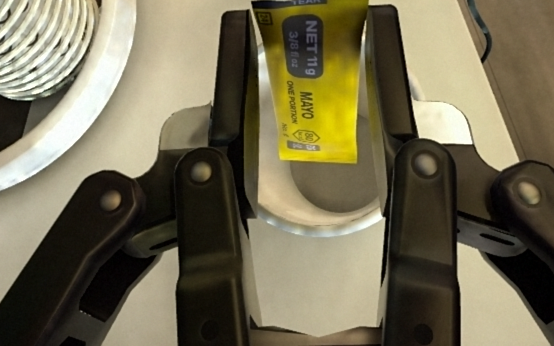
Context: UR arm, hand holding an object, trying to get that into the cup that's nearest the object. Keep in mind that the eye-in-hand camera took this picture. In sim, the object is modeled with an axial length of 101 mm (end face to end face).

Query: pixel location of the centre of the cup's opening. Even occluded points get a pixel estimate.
(318, 122)

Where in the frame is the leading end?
(318, 160)

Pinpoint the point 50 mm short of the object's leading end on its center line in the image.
(314, 95)

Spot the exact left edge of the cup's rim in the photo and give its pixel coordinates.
(223, 125)

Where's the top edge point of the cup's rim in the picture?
(316, 30)

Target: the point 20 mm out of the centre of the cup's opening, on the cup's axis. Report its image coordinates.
(312, 110)

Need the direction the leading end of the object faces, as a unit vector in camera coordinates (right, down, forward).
[0.08, 0.60, 0.80]

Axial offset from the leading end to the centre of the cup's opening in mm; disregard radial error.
Unclear when looking along the axis: probably 0 to 21 mm. A look from the side would help.

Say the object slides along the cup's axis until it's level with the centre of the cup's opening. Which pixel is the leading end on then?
(321, 165)

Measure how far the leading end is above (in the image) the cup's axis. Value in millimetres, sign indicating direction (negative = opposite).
-17.8

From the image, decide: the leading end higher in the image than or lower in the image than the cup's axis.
lower

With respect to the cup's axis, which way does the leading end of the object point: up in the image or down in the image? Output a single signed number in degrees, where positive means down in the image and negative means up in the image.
15

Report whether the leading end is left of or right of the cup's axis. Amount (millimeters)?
right, 0.6 mm

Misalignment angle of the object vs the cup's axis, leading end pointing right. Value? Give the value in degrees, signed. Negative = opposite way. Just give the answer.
-6

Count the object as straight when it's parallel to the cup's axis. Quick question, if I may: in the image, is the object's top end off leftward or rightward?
It is off 6° rightward.

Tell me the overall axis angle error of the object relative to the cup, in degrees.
16°
